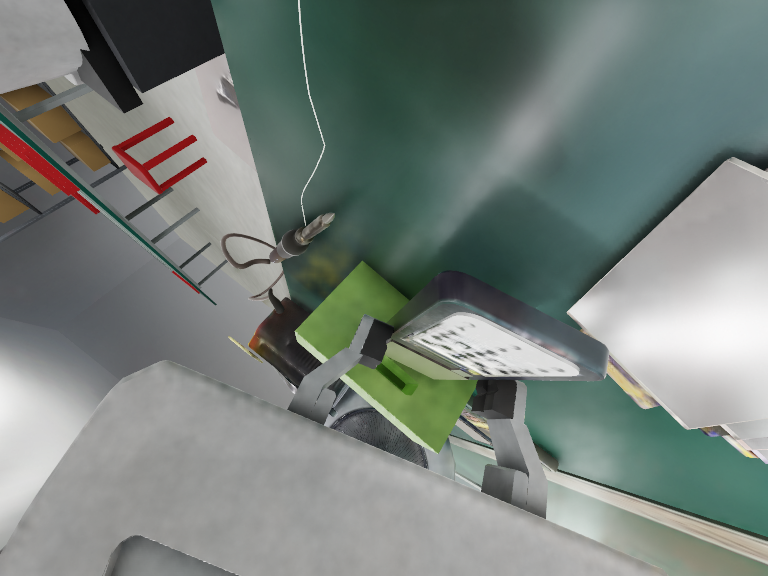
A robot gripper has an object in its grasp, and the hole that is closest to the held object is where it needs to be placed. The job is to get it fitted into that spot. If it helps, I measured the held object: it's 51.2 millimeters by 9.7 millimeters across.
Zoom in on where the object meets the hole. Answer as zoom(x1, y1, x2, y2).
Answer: zoom(280, 120, 660, 500)
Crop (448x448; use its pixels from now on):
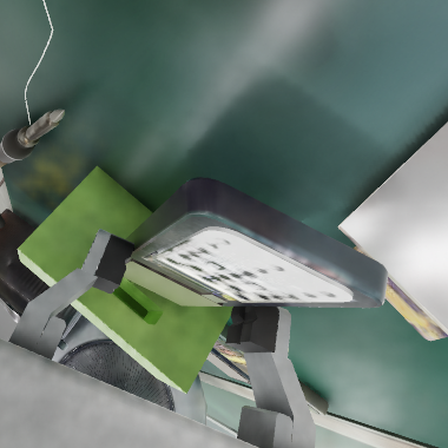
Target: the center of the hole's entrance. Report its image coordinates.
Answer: (123, 289)
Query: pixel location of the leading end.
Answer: (145, 280)
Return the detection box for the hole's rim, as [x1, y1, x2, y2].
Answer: [88, 252, 161, 323]
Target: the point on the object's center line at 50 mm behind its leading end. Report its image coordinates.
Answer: (173, 272)
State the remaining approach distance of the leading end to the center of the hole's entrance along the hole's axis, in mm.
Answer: Can't tell exactly when looking along the axis: about 0 to 9 mm. A side view would settle it.
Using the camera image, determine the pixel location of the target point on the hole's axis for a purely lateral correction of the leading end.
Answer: (124, 288)
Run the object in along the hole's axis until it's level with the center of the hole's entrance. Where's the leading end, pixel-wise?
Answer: (144, 280)
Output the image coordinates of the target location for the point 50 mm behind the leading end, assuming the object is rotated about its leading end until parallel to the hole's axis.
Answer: (180, 269)
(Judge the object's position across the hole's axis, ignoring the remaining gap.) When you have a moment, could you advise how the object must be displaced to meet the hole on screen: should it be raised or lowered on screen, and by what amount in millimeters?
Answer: Lowered, 1.5 mm
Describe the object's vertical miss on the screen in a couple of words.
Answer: Too far up
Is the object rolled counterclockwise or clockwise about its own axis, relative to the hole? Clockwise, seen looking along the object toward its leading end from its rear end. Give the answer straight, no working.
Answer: Counterclockwise
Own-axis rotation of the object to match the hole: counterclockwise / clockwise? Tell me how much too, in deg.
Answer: Clockwise, 14°
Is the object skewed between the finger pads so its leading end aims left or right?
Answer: Left
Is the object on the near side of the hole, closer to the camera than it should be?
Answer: No
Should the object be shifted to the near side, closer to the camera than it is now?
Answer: Yes
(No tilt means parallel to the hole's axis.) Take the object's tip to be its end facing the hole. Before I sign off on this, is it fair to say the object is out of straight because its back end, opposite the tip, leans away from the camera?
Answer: No
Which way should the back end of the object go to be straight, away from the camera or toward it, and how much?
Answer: Away from the camera, 4 degrees.
